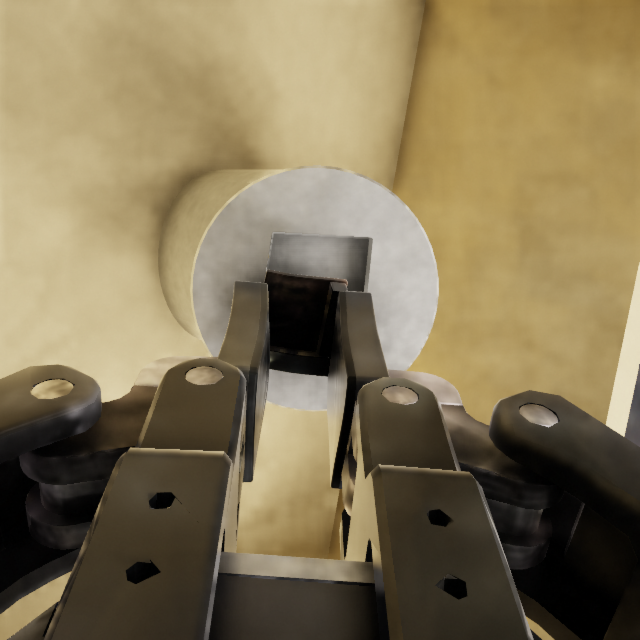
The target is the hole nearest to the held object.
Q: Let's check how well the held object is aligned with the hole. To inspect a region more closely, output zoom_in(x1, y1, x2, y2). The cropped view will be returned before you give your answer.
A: zoom_in(130, 160, 400, 430)
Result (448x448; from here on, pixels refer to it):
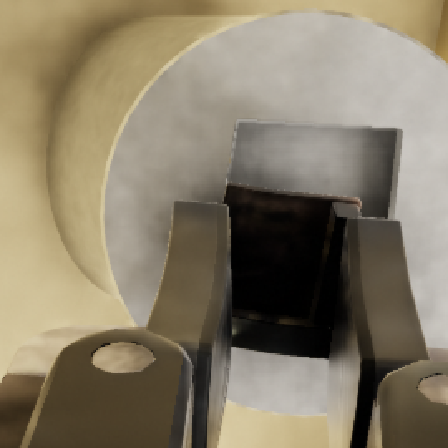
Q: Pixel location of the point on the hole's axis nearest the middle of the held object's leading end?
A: [309, 226]
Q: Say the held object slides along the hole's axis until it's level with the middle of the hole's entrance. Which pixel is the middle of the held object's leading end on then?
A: [277, 256]
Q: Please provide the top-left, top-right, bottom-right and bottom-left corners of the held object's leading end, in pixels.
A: [223, 176], [360, 197], [329, 343], [199, 325]
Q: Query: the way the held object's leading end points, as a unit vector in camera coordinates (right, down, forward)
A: [-0.05, -0.40, 0.92]
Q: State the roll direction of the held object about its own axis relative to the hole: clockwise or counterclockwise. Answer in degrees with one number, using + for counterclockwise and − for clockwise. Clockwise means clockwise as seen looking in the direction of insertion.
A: -5
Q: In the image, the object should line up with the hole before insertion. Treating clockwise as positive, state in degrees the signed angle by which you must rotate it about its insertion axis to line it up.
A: -5°
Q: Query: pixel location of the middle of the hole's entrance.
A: [308, 221]
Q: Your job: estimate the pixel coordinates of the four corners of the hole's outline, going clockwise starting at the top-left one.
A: [229, 114], [403, 129], [383, 323], [215, 310]
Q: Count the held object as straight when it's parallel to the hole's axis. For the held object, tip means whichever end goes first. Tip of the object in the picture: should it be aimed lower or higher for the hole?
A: lower
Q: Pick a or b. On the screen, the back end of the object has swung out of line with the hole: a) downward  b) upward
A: a
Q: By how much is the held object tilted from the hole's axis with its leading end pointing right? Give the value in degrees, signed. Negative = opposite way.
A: 0
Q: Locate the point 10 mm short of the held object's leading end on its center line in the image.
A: [279, 295]
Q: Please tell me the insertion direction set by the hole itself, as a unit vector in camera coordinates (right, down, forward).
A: [-0.04, -0.19, 0.98]
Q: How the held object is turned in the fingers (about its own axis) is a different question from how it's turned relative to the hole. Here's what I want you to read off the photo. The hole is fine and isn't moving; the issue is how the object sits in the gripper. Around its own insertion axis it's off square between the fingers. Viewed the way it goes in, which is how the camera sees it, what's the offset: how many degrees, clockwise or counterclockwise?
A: 5 degrees clockwise
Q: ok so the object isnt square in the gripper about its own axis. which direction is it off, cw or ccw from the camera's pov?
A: cw
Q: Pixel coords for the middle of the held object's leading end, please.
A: [278, 262]
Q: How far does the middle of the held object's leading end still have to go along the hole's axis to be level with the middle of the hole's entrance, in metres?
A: Unclear from nearly end-on: probably 0.0020 to 0.0170 m. A look from the side would settle it.
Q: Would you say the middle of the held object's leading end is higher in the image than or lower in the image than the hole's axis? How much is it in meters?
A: Lower, 0.0047 m
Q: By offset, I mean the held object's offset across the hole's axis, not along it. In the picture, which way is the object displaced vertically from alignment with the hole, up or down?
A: Down
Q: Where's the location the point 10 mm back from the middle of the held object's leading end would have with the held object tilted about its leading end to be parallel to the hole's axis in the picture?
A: [278, 278]
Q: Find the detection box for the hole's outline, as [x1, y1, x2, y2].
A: [215, 114, 403, 323]
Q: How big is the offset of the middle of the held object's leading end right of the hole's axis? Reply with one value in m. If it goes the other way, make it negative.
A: -0.0040
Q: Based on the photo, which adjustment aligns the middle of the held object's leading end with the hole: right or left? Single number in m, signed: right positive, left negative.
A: 0.0040
